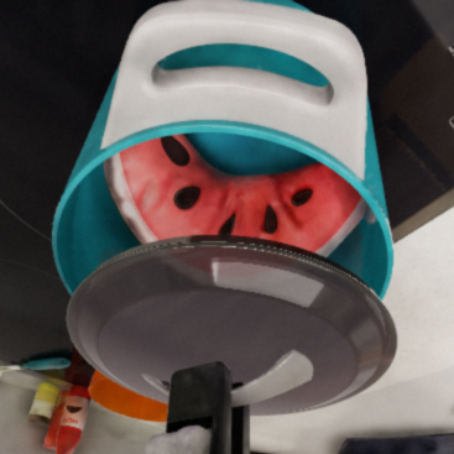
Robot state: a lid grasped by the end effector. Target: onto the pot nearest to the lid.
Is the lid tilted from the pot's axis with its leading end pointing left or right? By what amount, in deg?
Right, 1 degree
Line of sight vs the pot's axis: 49 degrees
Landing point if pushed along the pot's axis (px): [227, 318]
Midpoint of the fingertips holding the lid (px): [212, 378]
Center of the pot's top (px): [211, 281]
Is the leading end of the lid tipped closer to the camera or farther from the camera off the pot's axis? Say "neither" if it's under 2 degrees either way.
neither
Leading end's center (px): [223, 351]
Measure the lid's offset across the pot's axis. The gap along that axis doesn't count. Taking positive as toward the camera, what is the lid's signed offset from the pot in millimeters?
-20 mm
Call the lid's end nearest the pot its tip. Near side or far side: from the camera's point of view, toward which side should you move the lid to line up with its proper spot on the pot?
Near side
